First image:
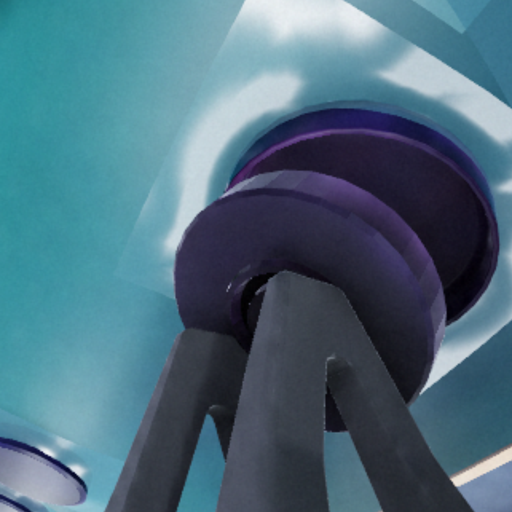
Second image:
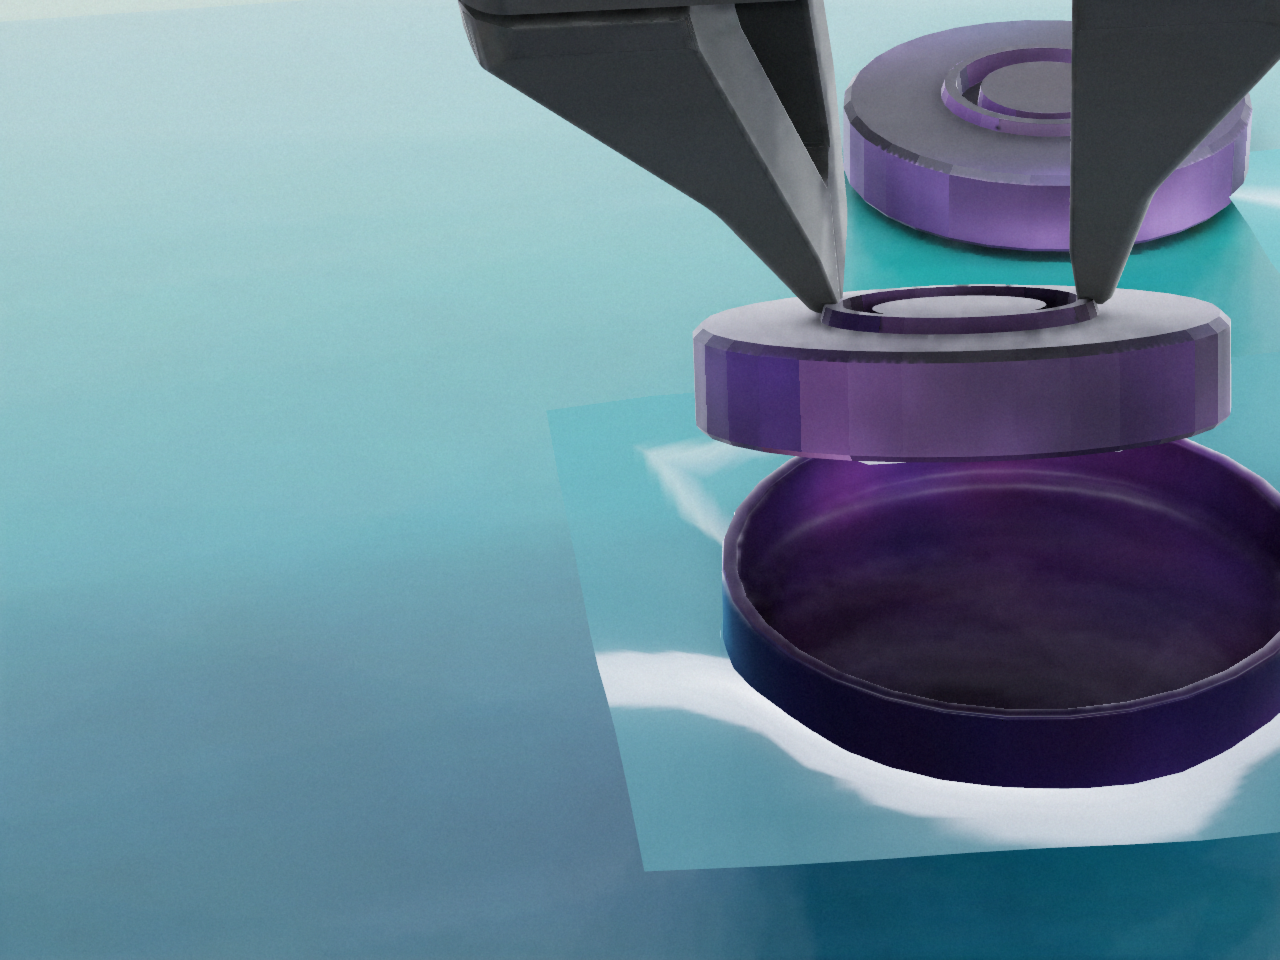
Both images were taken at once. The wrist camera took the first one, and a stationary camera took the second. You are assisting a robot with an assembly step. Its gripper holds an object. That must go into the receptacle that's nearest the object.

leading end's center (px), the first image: (315, 294)
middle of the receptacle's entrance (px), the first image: (356, 253)
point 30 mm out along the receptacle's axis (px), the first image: (342, 363)
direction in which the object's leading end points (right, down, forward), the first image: [0.45, -0.54, 0.71]
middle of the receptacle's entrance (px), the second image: (1018, 550)
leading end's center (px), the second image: (961, 431)
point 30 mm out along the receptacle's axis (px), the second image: (1026, 291)
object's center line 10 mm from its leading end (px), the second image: (959, 335)
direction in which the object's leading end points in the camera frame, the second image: [0.04, 0.98, 0.17]
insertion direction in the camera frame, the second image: [0.03, 0.87, 0.50]
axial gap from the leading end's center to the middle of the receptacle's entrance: 11.7 mm
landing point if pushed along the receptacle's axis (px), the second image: (959, 528)
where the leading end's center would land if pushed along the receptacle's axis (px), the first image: (322, 256)

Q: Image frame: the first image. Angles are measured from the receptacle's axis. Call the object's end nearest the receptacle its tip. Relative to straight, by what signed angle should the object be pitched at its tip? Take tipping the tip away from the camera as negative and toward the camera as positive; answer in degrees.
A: +11°

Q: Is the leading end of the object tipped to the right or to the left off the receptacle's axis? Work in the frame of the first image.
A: right

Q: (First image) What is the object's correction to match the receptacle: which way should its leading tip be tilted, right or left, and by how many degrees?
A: Left, 17 degrees

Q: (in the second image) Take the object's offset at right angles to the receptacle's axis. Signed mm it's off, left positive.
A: 6.2 mm

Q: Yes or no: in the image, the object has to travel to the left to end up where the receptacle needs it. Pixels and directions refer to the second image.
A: No
